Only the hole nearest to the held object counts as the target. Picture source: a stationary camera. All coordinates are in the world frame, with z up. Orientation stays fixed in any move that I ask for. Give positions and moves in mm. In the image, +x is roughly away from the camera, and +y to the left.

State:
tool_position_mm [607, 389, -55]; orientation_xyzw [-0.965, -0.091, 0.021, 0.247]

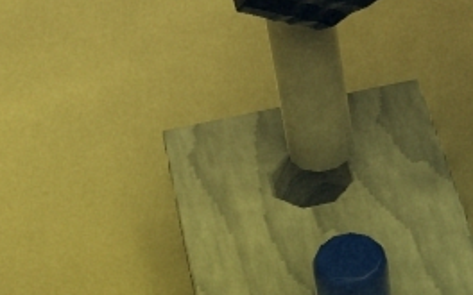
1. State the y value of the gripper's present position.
389
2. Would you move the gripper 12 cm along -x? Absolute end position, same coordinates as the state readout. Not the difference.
[487, 389, -55]
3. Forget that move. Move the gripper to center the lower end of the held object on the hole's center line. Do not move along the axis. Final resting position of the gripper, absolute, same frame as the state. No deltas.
[602, 390, -55]
